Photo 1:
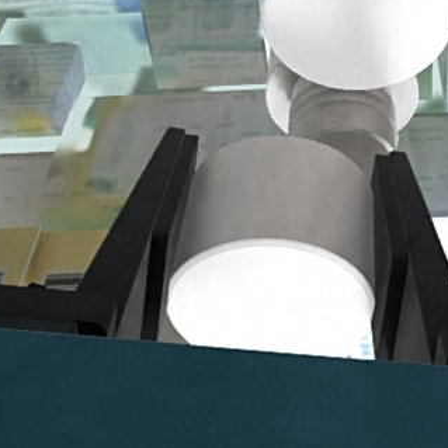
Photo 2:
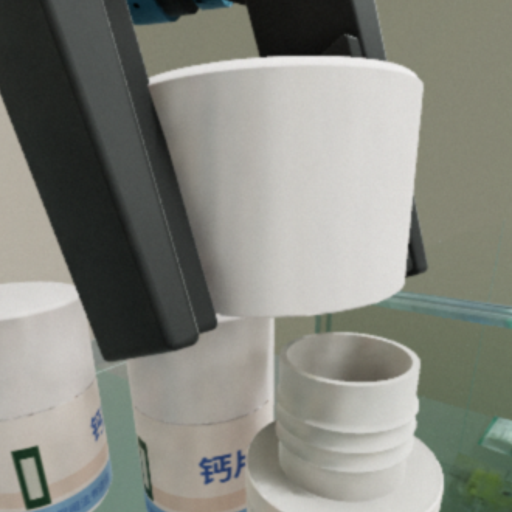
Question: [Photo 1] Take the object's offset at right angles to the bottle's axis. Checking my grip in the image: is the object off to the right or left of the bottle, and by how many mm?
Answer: Left, 14 mm

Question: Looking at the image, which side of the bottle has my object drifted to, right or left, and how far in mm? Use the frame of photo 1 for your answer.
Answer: Left, 14 mm

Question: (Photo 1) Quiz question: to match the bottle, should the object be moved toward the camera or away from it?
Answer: Away from it

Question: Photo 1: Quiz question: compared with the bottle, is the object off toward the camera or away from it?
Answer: Toward it

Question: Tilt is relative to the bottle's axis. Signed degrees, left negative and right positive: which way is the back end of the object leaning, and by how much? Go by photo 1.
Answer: -2°
